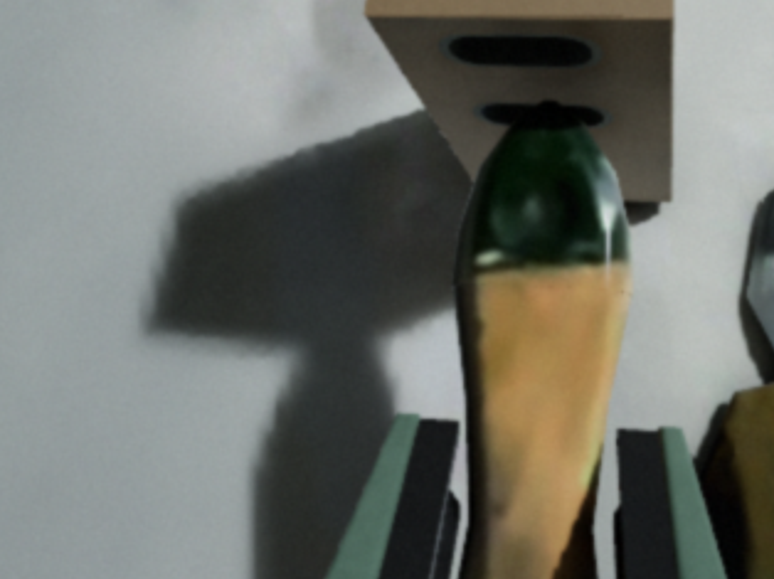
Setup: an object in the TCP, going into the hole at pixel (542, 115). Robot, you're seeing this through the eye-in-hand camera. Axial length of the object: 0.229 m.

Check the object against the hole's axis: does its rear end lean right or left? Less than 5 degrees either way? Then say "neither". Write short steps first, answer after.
Leading end at [549, 103]
50 mm back along its center line: [539, 338]
If it were straight, that would be at [532, 337]
The difference has a component of 6.6 px right
At about 5.0 px/mm, that's 6.6 / 5.0 = 1.3 mm
Its rear end leans asin(1.3 / 50) = 1° that way, so its leading end points left
=> neither
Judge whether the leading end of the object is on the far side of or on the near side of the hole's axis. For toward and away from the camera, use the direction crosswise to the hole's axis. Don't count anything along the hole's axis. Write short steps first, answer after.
Leading end at [549, 103], hole at [542, 115]
Gap along the axis ≈ 4.2 mm
Pushed straight in, it lands at [551, 85]
Its miss has a component of 30.5 px to the near side
Scale that way ≈ 1.53 px/mm
Offset = 30.5 / 1.53 = 19.9 mm
=> Near side
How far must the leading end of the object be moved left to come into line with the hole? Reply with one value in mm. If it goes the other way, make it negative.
1.6
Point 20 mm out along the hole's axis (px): [536, 194]
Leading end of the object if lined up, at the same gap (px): [540, 131]
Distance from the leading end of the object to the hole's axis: 20.0 mm
